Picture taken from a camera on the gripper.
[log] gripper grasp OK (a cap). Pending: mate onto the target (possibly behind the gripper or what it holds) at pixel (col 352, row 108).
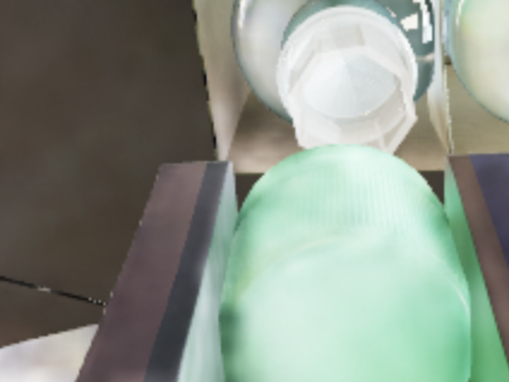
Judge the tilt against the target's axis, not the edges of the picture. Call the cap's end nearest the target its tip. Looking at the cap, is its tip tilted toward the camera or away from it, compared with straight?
toward
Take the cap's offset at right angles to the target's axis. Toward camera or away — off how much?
6.1 mm away from the camera.
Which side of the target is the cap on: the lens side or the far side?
the far side
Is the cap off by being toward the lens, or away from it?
Away from the lens, 6.1 mm.
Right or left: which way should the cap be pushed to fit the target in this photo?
It should be pushed to the right.
